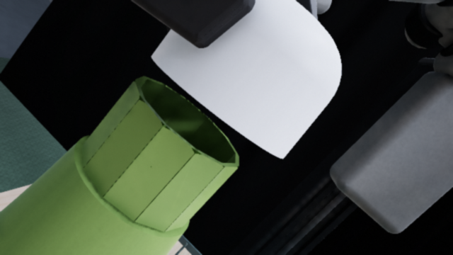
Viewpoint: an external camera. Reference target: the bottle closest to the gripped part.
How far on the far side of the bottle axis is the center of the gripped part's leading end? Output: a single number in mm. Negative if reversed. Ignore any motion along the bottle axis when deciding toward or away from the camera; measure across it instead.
-4.2
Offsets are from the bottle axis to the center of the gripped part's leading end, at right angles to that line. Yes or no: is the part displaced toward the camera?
Yes
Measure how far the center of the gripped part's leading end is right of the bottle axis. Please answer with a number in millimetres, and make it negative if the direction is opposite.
3.4
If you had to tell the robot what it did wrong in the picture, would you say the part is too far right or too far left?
I'd say it's too far right.
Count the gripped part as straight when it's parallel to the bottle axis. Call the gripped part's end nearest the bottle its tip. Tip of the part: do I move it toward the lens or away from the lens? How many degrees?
Away from the lens, 5°
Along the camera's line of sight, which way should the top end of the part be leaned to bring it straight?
Toward the camera
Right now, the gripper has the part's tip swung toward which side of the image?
Right
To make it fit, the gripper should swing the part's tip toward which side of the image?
Left
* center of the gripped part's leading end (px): [218, 107]
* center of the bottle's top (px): [190, 120]
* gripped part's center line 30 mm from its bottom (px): [289, 13]
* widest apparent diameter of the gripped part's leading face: 167 px
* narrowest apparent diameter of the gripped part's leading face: 17 px
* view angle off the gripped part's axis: 84 deg
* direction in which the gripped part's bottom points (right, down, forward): [-0.60, 0.79, 0.13]
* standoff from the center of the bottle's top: 8.9 mm
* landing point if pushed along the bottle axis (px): [197, 131]
